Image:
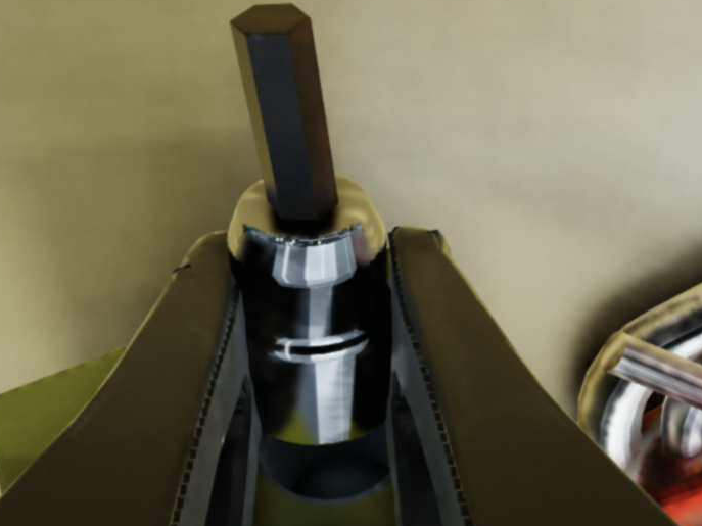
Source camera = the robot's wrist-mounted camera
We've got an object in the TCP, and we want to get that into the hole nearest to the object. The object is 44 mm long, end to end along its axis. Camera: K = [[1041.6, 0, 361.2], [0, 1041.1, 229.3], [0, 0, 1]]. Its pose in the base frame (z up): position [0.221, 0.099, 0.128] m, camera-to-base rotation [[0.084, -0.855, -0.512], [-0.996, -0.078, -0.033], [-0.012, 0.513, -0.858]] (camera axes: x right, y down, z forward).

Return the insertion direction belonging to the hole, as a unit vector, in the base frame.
[-0.89, -0.16, -0.44]
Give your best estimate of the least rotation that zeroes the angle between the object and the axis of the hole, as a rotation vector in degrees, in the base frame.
[2, -16, 2]
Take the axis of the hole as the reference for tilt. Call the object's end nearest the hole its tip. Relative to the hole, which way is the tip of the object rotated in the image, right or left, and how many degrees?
Left, 7 degrees
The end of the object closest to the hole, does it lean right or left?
It leans left.
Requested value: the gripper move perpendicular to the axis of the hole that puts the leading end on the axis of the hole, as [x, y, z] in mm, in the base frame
[0.0, 0.2, 0.0]
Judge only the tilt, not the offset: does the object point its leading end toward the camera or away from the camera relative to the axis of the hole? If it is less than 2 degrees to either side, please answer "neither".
Toward
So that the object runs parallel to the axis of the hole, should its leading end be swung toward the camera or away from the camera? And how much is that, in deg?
14 degrees away
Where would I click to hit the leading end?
(319, 394)
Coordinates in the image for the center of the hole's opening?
(328, 431)
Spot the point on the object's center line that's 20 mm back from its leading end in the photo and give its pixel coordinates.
(302, 250)
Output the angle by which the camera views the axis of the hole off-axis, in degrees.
23
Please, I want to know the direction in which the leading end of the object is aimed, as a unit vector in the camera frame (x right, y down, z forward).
[0.05, 0.75, 0.66]
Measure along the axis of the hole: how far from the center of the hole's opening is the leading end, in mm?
10.0 mm
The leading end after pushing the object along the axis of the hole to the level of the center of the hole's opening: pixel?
(330, 431)
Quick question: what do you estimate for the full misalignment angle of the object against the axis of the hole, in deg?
16
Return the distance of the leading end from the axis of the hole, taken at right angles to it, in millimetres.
0.2
